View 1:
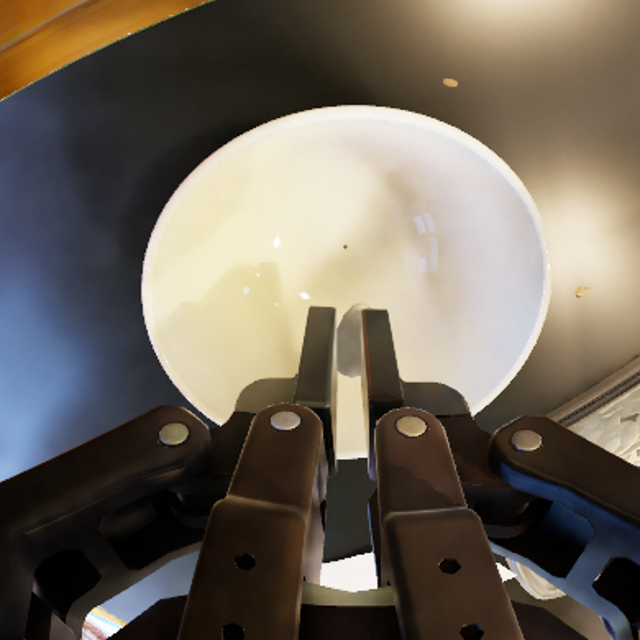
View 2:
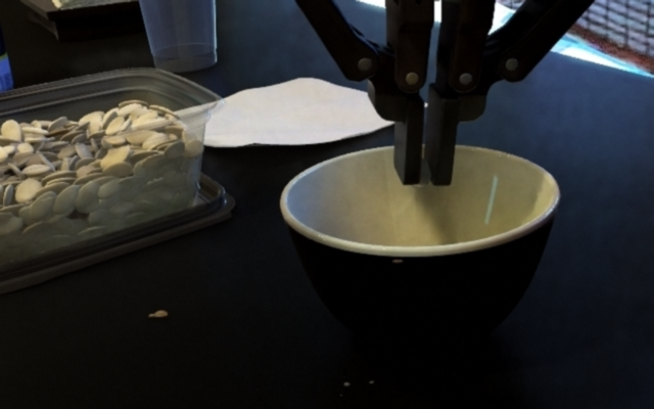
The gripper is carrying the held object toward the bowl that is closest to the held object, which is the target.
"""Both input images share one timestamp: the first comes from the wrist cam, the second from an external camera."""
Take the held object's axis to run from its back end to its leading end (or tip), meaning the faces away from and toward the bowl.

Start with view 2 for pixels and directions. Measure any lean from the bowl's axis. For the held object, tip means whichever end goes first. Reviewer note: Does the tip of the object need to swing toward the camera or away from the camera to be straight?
The tip needs to swing 15.3° toward the camera.
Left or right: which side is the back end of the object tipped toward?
Right
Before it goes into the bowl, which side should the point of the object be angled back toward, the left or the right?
It should be angled back toward the right.
